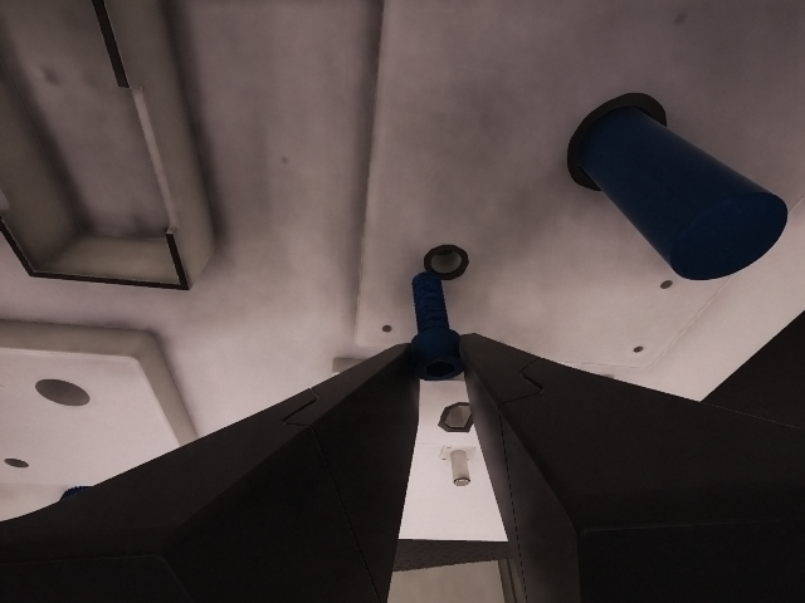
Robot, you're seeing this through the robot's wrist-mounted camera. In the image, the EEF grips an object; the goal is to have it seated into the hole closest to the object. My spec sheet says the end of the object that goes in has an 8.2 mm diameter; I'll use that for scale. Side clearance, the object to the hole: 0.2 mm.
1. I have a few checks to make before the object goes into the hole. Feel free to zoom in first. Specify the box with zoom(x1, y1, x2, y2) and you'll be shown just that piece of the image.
zoom(370, 200, 530, 360)
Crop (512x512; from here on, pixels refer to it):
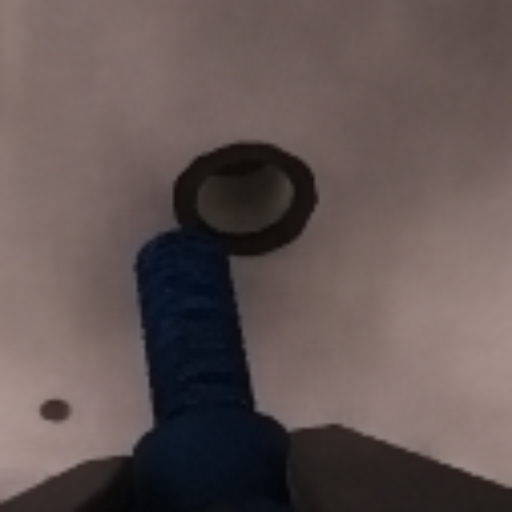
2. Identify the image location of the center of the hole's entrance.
(245, 201)
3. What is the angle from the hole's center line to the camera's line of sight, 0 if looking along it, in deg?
37°
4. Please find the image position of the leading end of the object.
(181, 260)
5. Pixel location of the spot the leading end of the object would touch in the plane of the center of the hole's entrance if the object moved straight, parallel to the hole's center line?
(177, 230)
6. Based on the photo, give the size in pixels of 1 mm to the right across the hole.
11.3
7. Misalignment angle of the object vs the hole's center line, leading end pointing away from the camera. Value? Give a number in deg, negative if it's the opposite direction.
-11
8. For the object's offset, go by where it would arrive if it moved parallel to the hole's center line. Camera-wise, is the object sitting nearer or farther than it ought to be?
farther
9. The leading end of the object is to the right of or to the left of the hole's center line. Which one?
Left
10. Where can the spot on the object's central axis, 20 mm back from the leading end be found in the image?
(210, 450)
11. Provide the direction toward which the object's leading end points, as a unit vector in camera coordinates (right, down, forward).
[-0.08, -0.79, 0.61]
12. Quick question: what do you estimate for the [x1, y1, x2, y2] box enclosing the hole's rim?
[195, 160, 294, 239]
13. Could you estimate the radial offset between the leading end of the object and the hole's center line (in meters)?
0.0067 m
